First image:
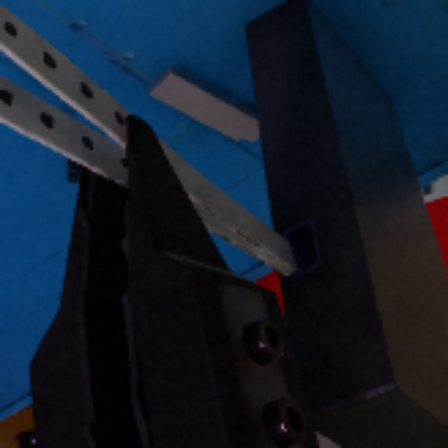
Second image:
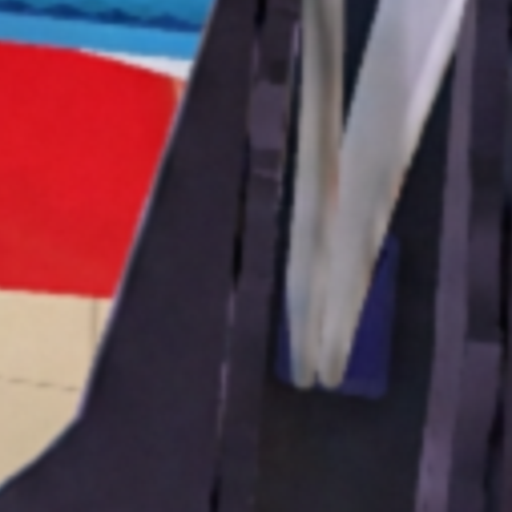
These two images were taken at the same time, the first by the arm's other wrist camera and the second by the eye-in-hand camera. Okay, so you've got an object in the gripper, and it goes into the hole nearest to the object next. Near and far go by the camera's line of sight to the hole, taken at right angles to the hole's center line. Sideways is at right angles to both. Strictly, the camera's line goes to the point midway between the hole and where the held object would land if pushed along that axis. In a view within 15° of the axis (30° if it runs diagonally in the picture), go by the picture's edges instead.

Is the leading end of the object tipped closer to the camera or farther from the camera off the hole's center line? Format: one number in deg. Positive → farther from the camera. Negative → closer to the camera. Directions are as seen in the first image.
-5
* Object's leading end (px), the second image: (313, 331)
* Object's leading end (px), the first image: (287, 258)
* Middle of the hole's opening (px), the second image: (338, 306)
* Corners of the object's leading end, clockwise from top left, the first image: (277, 248), (288, 240), (297, 269), (286, 278)
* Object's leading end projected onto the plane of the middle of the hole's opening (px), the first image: (296, 266)
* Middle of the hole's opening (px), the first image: (302, 247)
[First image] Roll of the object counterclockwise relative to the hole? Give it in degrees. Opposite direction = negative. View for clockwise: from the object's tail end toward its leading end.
9
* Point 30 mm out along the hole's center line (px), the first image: (216, 173)
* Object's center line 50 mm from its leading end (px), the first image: (100, 131)
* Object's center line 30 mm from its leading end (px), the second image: (362, 66)
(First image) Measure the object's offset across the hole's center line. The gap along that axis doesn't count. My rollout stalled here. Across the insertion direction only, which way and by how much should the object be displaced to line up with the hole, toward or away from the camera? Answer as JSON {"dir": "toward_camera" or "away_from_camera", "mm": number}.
{"dir": "away_from_camera", "mm": 2}
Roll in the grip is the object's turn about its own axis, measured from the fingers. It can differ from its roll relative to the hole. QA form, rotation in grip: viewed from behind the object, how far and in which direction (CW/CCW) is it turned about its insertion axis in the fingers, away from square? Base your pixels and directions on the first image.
8° CCW
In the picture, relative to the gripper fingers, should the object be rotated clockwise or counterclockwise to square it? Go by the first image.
It should be rotated clockwise.
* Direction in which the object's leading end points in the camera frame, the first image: [0.67, 0.55, 0.50]
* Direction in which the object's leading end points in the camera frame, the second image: [-0.04, 0.49, 0.87]
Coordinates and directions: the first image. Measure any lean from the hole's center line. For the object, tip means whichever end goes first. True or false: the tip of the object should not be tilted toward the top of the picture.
True
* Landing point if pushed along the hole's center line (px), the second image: (303, 353)
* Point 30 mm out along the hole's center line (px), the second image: (452, 70)
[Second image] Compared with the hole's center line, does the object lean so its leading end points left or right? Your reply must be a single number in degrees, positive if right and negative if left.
6
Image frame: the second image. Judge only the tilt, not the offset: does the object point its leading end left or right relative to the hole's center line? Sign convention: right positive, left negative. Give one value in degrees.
6
